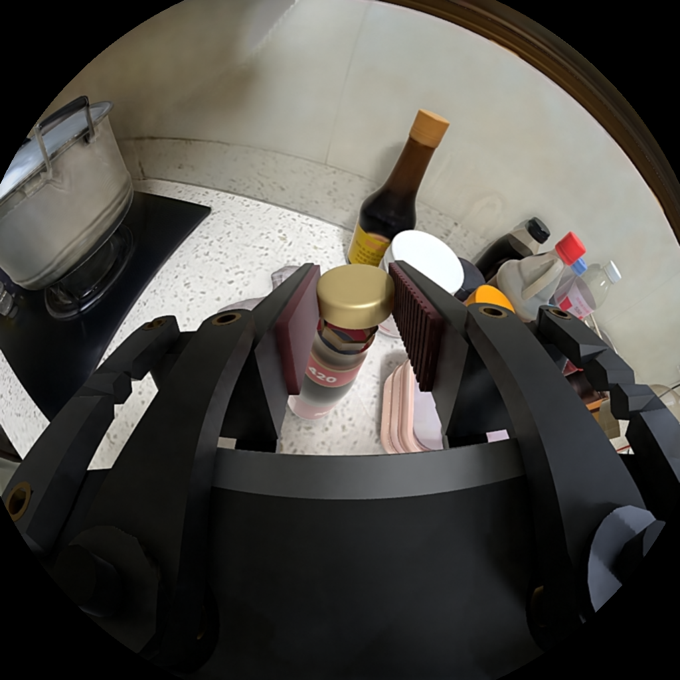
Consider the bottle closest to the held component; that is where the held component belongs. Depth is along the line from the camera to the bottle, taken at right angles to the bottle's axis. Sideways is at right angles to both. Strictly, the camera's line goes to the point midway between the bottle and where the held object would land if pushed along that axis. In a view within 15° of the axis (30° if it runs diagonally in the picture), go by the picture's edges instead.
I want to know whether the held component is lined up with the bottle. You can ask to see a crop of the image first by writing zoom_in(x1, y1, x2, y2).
zoom_in(280, 240, 400, 360)
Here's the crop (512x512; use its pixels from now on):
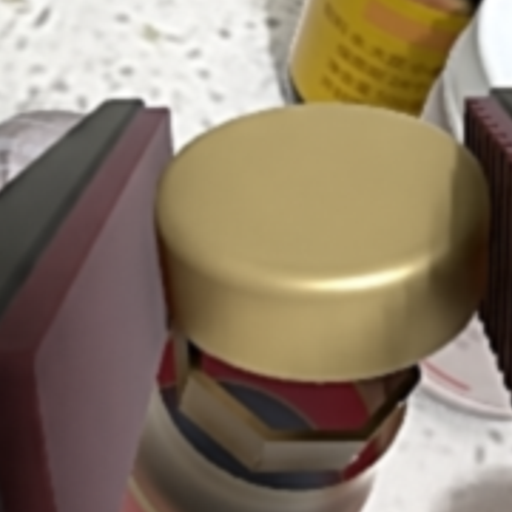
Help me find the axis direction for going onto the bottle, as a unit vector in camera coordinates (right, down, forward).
[-0.21, 0.41, 0.89]
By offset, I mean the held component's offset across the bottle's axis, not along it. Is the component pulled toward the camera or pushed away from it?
pushed
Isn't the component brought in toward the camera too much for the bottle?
No
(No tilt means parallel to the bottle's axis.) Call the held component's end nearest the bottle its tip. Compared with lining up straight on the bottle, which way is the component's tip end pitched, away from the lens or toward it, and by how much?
Toward the lens, 13°
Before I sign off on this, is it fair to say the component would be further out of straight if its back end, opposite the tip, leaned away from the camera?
Yes
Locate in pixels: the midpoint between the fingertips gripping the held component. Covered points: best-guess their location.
(319, 194)
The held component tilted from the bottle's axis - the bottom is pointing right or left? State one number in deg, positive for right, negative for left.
22
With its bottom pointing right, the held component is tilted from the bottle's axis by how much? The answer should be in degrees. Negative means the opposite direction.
22
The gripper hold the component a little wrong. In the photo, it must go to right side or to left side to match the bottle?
Right side
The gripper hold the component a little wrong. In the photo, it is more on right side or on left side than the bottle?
Left side
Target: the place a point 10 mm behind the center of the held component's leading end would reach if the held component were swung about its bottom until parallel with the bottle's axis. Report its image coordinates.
(350, 220)
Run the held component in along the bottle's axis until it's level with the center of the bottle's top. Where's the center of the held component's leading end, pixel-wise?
(301, 318)
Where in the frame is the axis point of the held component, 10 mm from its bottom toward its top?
(321, 194)
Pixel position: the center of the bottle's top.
(303, 333)
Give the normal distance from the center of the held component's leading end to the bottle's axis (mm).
1.9
